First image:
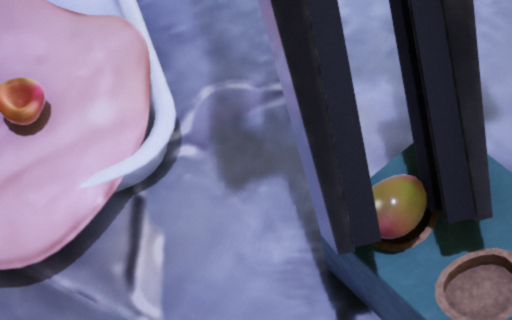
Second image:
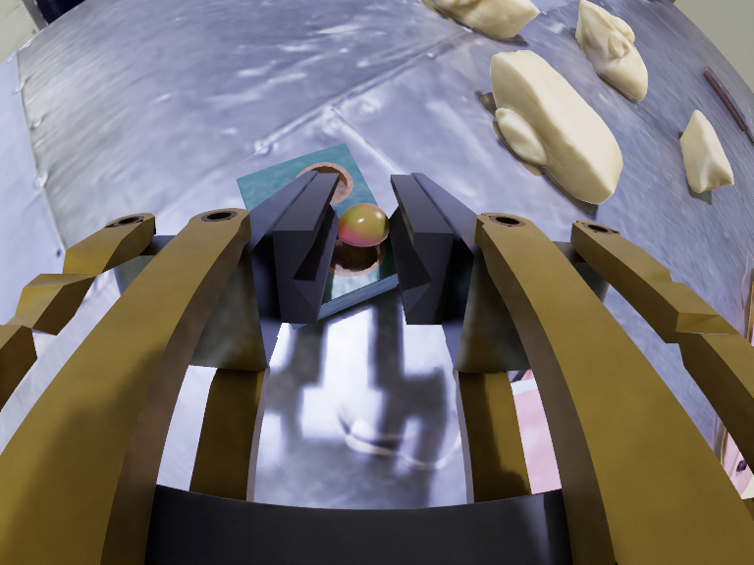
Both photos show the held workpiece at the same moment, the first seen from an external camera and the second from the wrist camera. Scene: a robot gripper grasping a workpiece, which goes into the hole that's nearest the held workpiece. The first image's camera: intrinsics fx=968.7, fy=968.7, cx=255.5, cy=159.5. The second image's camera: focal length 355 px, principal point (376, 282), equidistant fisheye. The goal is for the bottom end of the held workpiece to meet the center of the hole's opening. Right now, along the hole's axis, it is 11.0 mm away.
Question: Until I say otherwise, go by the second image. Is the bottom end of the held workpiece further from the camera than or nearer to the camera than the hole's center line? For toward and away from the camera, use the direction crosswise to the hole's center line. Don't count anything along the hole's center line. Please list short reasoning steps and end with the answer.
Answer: The second image: leading end at (361, 229), hole at (352, 251)
The first image: leading end at (394, 209), hole at (398, 213)
Let g be the gap along the axis, d the offset away from the second image's camera, and s the offset to the right in the second image
s ≈ 1.1 mm
In the second image it looks 8.8 mm out along the axis: 0.36 g + 0.93 d - 0.01 s = 8.8
In the first image it looks 1.2 mm out along the axis: 0.52 g - 0.86 d - 0.06 s = 1.2
Solving: g = 11.0 mm, d = 5.2 mm
Answer: Further
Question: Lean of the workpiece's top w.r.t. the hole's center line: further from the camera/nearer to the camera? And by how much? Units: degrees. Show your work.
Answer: If it were straight, the workpiece would be seen about 25° from end-on
It's seen about 31° from end-on
Its top leans 31 - 25 = 6° further from the camera, so its leading end points nearer to the camera
Answer: Further, 6°
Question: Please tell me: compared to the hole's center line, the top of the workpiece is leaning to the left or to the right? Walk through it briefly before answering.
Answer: Leading end at (361, 229)
10 mm back along its center line: (369, 216)
If it were straight, that would be at (364, 217)
The difference has a component of 4.0 px to the right
At about 2.88 px/mm, that's 4.0 / 2.88 = 1.4 mm
Its top leans asin(1.4 / 10) = 8° that way, so its leading end points to the left
Answer: Right
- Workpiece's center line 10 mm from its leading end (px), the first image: (388, 193)
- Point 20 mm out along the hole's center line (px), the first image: (395, 175)
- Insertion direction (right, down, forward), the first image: [0.15, 0.56, 0.81]
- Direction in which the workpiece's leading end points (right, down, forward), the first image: [0.29, 0.46, 0.84]
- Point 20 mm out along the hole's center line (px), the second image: (357, 230)
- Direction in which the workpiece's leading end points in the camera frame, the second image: [-0.30, 0.32, 0.90]
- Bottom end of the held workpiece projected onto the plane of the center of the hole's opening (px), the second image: (358, 240)
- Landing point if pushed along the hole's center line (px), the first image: (396, 228)
